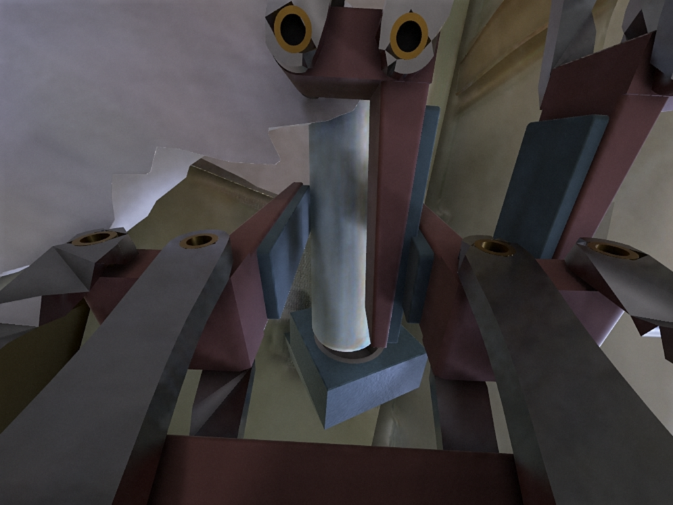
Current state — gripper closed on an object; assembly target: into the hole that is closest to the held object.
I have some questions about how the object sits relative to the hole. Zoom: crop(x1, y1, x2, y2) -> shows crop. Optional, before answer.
crop(210, 70, 630, 490)
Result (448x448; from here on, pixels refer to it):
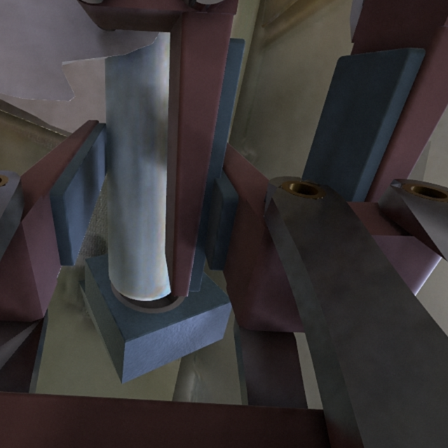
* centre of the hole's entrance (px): [148, 282]
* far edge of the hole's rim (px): [150, 262]
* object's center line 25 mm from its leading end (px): [144, 234]
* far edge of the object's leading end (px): [146, 256]
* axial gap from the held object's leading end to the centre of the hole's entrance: 12 mm
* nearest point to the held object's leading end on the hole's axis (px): [150, 264]
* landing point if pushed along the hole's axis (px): [142, 294]
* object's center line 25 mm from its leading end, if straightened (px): [148, 235]
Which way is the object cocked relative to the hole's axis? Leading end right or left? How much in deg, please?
4° right
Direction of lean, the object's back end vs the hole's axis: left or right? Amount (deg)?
4° left
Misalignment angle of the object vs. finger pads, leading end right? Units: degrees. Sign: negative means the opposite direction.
1
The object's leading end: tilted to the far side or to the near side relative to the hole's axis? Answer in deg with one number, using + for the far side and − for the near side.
-1
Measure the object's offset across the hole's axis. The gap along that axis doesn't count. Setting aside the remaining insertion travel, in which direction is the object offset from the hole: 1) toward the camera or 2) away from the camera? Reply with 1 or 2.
1
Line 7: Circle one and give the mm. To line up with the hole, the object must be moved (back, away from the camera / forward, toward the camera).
Back, away from the camera, 10 mm
